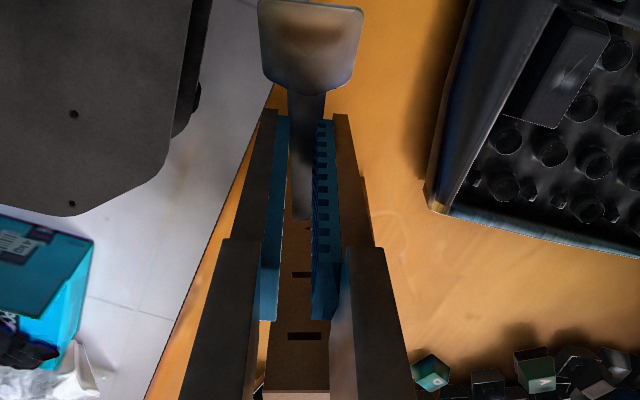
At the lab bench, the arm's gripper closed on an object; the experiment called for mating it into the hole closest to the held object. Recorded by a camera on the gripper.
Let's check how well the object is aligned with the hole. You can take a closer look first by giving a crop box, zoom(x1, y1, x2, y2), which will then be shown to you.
zoom(180, 90, 430, 340)
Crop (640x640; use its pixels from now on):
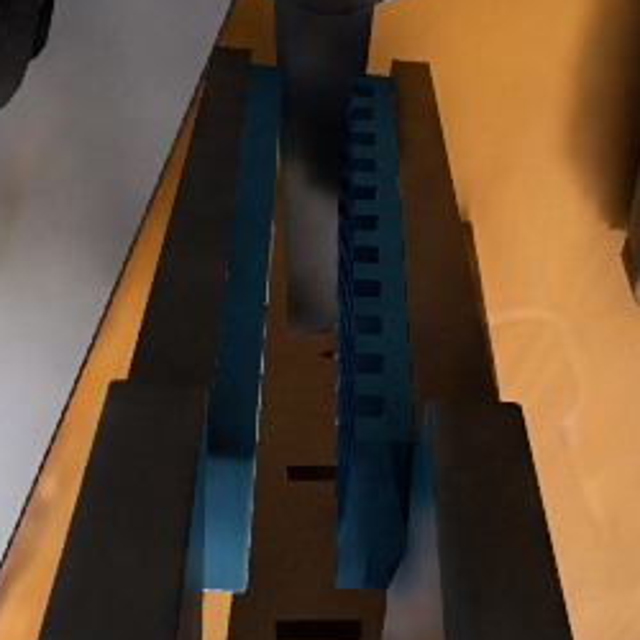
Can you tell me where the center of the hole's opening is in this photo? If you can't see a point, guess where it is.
x=323, y=472
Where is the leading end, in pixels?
x=310, y=336
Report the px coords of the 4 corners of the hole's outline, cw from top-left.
x=286, y=465, x=361, y=464, x=361, y=479, x=284, y=480
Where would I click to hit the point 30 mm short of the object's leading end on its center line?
x=323, y=97
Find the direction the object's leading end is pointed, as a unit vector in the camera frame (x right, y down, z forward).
[-0.07, 0.79, 0.61]
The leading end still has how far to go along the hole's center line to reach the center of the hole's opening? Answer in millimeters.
22.7 mm
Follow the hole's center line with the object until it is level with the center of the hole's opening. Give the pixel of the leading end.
x=317, y=489
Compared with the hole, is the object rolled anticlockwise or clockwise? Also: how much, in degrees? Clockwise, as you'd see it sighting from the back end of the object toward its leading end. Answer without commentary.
0 degrees
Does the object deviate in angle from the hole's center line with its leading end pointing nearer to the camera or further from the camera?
Further
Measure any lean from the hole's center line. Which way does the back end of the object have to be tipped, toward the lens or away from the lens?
Away from the lens
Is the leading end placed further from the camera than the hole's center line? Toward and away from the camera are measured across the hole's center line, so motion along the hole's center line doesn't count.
No
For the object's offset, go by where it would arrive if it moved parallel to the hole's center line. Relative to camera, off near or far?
Near
